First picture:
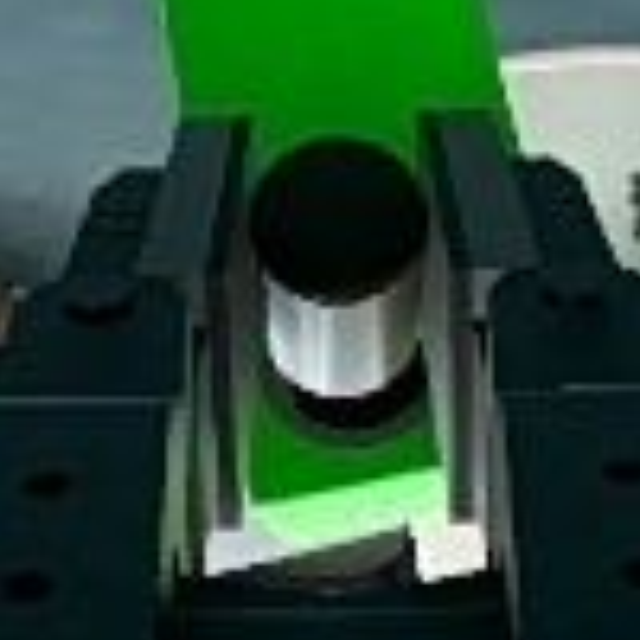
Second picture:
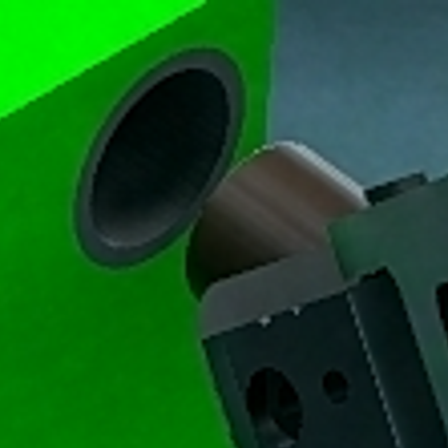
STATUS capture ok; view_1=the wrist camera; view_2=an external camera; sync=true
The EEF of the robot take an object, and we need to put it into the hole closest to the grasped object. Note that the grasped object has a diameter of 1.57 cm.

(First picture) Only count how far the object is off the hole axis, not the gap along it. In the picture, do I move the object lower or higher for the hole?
Move it lower in the picture.

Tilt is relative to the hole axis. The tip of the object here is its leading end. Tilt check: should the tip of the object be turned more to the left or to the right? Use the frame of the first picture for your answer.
right

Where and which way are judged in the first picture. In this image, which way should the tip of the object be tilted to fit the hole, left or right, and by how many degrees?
Right, 4 degrees
